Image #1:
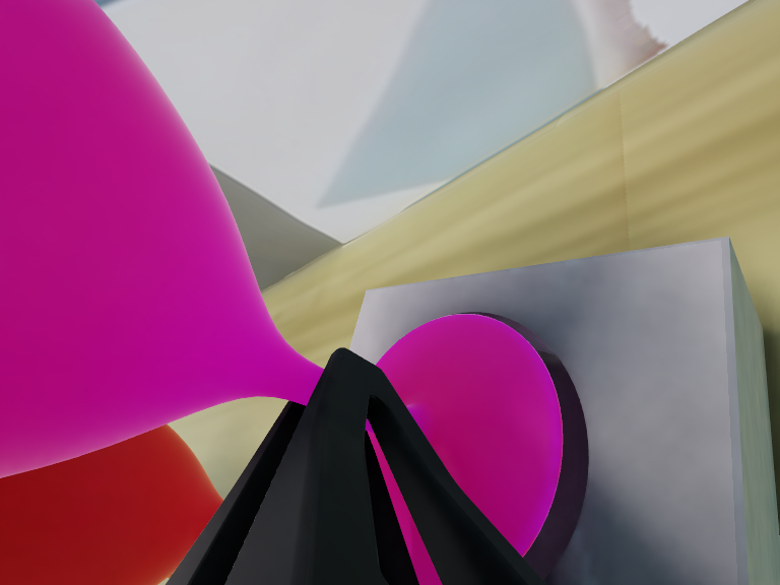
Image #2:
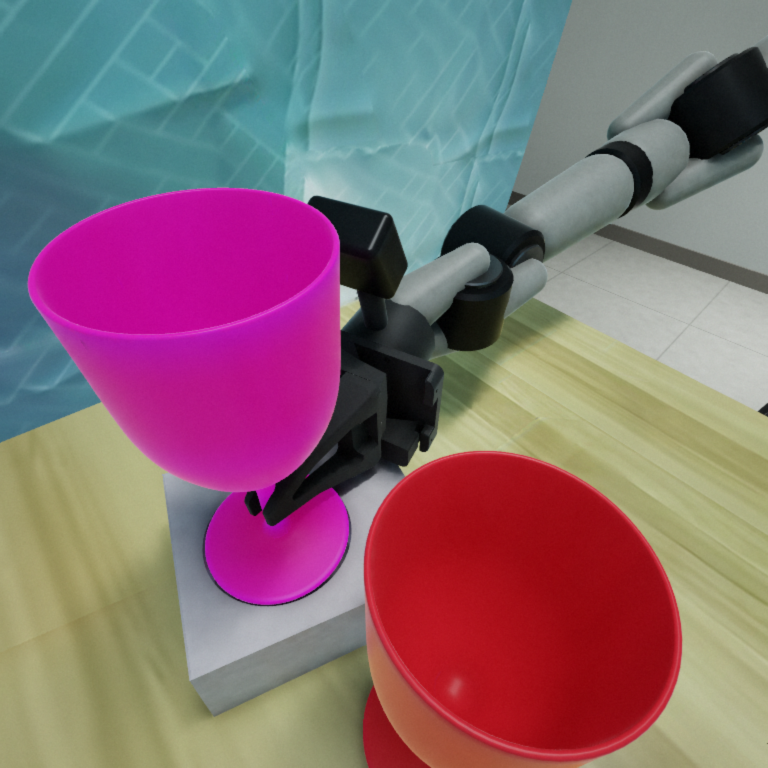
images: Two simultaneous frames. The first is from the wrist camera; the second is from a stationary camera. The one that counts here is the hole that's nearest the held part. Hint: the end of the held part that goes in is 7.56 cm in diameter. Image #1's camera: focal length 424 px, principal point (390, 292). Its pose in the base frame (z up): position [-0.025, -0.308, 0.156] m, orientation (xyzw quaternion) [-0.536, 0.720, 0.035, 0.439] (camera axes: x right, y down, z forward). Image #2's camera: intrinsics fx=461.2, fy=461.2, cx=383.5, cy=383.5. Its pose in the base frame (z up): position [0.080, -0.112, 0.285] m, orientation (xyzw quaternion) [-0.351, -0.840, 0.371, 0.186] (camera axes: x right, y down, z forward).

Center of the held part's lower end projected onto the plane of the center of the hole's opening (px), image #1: (438, 440)
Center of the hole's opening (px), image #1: (442, 441)
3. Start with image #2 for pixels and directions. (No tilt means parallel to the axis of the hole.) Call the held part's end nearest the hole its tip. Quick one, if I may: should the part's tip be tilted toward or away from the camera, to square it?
Toward
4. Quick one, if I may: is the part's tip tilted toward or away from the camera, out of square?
Away
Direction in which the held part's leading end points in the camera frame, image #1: [0.69, 0.47, 0.56]
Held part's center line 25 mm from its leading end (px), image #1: (368, 410)
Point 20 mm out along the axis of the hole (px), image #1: (395, 425)
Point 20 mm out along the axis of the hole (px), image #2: (275, 511)
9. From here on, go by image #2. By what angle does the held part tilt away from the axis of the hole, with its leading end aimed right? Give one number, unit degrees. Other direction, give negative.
3
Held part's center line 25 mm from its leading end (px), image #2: (271, 508)
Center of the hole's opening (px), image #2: (278, 532)
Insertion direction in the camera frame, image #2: [-0.05, 0.75, 0.66]
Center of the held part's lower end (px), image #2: (278, 532)
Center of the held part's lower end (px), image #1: (432, 438)
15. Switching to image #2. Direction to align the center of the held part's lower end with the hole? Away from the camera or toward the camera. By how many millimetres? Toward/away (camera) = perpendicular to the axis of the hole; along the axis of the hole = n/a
1.6 mm away
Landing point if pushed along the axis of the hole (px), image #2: (279, 534)
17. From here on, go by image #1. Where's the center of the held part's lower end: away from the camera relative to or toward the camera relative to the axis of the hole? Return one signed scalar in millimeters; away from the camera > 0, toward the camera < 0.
1.6
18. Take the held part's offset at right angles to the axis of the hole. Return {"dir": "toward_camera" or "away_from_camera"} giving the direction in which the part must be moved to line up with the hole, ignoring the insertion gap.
{"dir": "toward_camera"}
